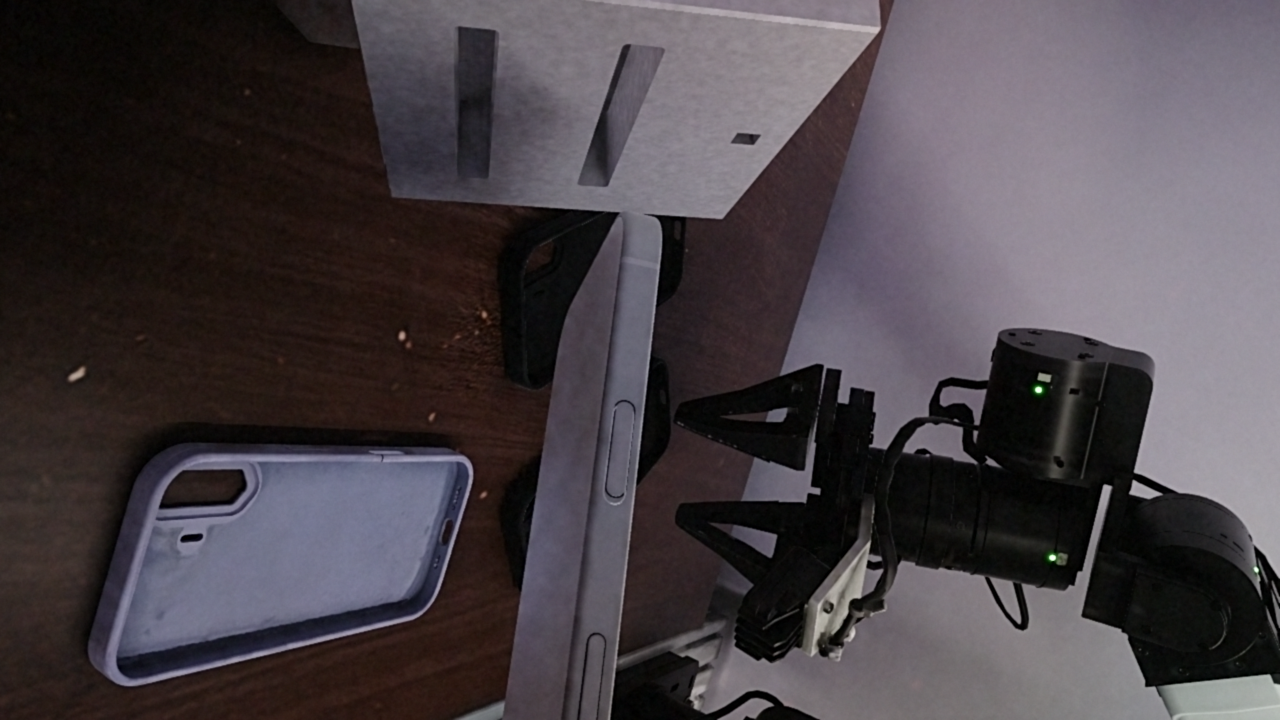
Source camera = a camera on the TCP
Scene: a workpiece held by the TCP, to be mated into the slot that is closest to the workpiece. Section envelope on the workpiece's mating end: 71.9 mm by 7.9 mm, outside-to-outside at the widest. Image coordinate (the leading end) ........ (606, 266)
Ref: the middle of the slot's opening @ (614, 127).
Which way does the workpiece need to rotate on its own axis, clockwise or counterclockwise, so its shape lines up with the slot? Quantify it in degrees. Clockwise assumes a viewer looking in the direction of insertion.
Counterclockwise, 4°

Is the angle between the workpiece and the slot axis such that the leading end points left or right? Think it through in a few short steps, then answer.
Leading end at (606, 266)
50 mm back along its center line: (578, 475)
If it were straight, that would be at (606, 482)
The difference has a component of 26.8 px left
At about 4.6 px/mm, that's 26.8 / 4.6 = 5.8 mm
Its tail end leans asin(5.8 / 50) = 7° that way, so its leading end points right
Final answer: Right

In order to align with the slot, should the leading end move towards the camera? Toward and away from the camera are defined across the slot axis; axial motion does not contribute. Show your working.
Leading end at (606, 266), slot at (614, 127)
Gap along the axis ≈ 32.4 mm
Pushed straight in, it lands at (607, 136)
Its miss has a component of 9.0 px away from the camera
Scale that way ≈ 1.87 px/mm
Offset = 9.0 / 1.87 = 4.8 mm
Final answer: Yes

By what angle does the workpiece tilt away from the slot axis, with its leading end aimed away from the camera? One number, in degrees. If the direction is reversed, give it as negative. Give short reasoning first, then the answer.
If it were straight, the workpiece would be seen about 73° from end-on
It's seen about 63° from end-on
Its tail end leans 73 - 63 = 10° towards the camera, so its leading end points away from the camera
Final answer: +10
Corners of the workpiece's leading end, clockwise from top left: (621, 203), (658, 211), (595, 314), (566, 308)
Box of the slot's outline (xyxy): [576, 43, 666, 187]
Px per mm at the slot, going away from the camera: 1.9
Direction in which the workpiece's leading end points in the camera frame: [0.11, -0.93, 0.35]
